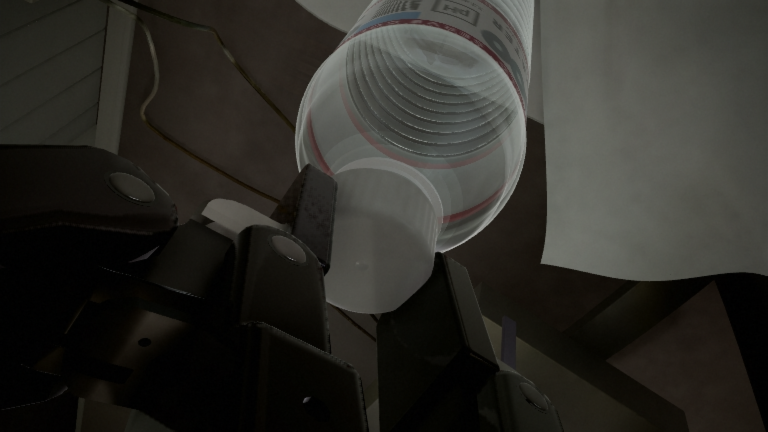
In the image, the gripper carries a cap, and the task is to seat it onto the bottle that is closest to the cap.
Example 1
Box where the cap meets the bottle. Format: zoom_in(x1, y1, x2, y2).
zoom_in(210, 0, 560, 350)
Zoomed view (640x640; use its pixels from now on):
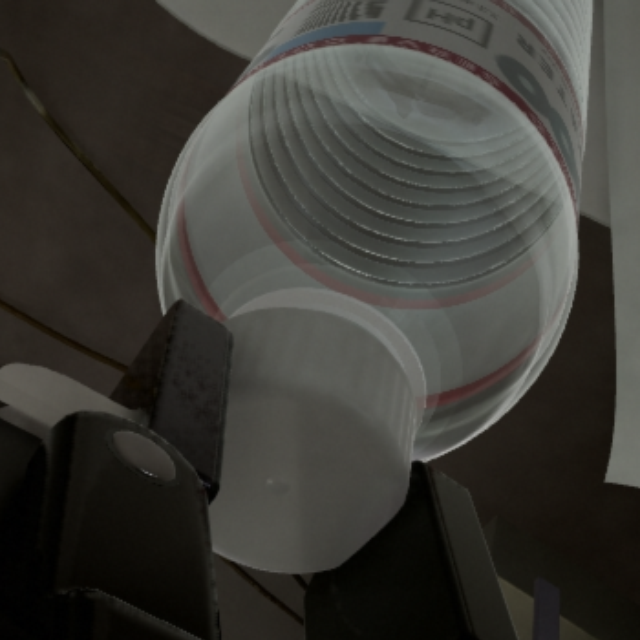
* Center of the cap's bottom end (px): (294, 411)
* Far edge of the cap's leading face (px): (261, 496)
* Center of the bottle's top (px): (314, 390)
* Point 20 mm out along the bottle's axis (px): (277, 486)
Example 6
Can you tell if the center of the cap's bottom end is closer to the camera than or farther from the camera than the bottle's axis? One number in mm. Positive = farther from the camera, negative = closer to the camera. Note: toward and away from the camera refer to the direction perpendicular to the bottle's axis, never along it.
-8.4
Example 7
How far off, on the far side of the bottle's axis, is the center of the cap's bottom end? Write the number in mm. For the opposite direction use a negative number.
-8.4
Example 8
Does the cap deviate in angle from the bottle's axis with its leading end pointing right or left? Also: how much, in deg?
Left, 5°
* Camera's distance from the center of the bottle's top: 14.7 cm
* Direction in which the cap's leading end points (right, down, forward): [0.12, -0.58, 0.80]
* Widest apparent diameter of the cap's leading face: 244 px
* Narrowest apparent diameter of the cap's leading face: 193 px
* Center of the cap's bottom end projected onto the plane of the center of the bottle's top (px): (325, 336)
